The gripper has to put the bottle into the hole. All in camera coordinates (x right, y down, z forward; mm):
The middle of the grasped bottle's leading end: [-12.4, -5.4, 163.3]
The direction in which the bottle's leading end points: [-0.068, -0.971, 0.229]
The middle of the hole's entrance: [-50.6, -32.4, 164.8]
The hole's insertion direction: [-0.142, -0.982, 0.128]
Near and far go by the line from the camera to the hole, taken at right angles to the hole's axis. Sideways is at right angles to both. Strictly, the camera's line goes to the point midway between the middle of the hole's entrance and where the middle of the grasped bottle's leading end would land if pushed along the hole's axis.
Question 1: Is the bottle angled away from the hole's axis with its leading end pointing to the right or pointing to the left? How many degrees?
5 degrees right
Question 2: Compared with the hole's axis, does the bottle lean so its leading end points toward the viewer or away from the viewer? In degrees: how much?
5 degrees away
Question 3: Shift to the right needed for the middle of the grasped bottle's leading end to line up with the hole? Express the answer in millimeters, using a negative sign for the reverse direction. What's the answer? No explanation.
-34
